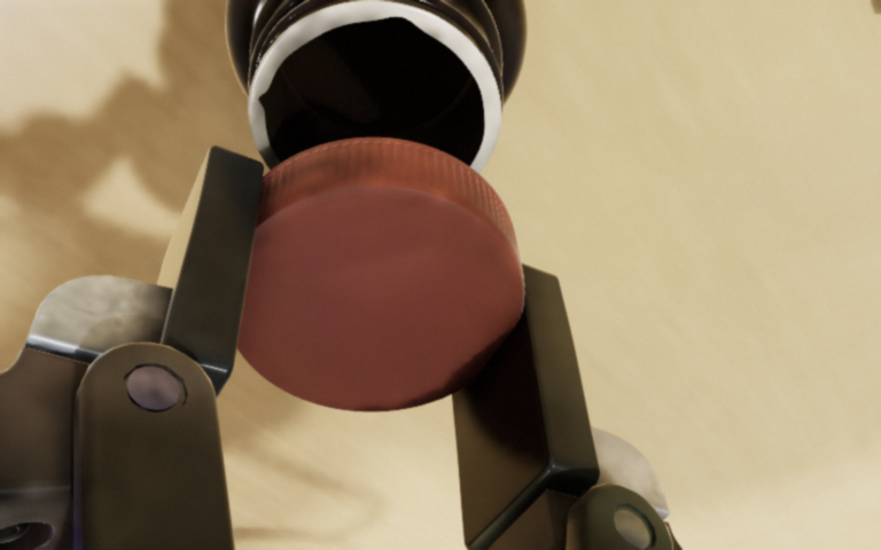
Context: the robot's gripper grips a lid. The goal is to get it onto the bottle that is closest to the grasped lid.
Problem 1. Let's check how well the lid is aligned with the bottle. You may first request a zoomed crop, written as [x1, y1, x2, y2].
[210, 0, 760, 550]
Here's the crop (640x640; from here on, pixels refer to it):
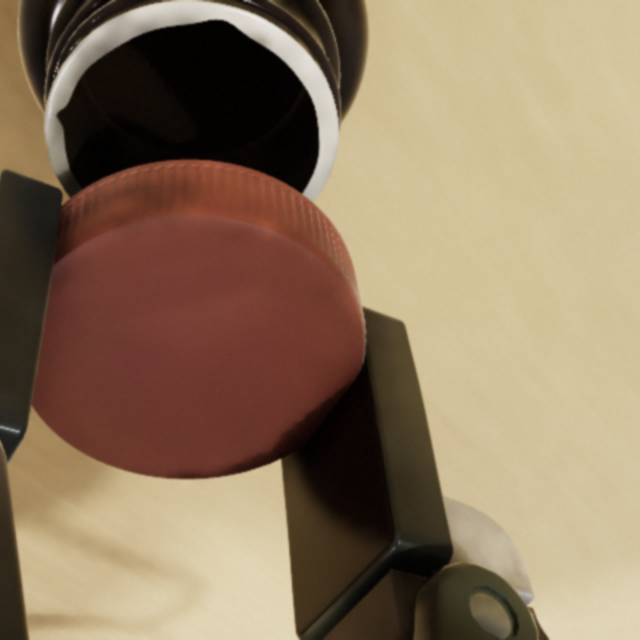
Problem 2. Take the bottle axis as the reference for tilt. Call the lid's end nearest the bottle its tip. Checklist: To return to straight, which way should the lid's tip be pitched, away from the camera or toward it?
The tip should be pitched 3° toward the camera.
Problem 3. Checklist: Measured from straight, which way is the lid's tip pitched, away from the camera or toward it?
The tip is pitched 3° away from the camera.
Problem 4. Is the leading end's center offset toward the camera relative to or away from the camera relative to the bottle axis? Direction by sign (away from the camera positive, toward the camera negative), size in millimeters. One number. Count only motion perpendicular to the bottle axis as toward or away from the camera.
17.2
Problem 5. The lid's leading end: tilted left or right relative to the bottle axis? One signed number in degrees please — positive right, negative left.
-1
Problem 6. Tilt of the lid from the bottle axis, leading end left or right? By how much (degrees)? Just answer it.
left, 1 degree
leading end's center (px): (190, 304)
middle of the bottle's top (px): (192, 142)
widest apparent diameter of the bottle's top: 295 px
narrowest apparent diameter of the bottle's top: 251 px
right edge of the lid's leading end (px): (355, 306)
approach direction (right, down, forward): [-0.04, -0.67, 0.74]
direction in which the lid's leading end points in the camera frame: [-0.07, -0.63, 0.78]
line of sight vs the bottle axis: 32 degrees
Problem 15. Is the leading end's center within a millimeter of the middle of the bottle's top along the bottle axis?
no
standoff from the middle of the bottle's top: 9.7 mm
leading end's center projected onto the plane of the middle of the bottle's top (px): (192, 255)
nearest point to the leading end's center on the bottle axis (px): (191, 189)
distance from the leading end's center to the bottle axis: 17.2 mm
